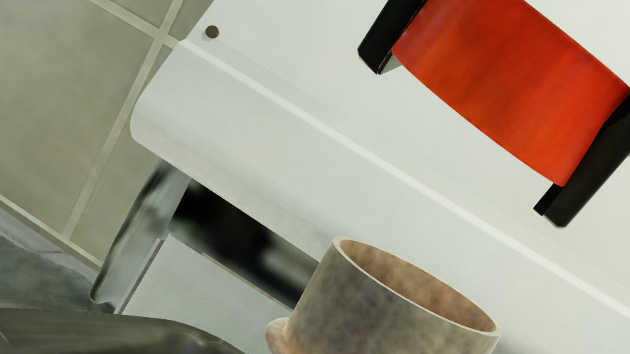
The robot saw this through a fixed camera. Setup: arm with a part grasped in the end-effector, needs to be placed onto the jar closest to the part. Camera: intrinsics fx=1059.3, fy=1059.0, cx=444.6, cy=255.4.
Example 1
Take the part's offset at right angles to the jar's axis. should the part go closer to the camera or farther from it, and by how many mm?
closer to the camera, 4 mm
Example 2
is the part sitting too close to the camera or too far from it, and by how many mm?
too far from the camera, 4 mm
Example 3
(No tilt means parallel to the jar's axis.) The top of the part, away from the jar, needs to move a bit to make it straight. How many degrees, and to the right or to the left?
9° to the left
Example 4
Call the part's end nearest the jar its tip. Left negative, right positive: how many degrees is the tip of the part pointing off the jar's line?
-9°
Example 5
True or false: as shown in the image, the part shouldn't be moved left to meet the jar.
True
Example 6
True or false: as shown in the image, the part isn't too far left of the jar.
False
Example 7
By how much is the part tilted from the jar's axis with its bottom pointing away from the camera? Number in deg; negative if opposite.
2
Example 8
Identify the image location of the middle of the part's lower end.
[478, 119]
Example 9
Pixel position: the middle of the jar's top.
[419, 283]
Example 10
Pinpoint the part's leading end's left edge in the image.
[391, 50]
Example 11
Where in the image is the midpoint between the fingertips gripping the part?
[469, 137]
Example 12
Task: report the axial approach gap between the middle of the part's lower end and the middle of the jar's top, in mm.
34 mm
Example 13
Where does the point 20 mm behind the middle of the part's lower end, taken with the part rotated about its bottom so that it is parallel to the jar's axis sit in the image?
[528, 27]
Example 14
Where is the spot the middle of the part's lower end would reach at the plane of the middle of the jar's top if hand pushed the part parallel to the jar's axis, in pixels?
[397, 268]
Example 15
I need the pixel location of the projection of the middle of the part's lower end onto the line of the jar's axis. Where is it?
[502, 132]
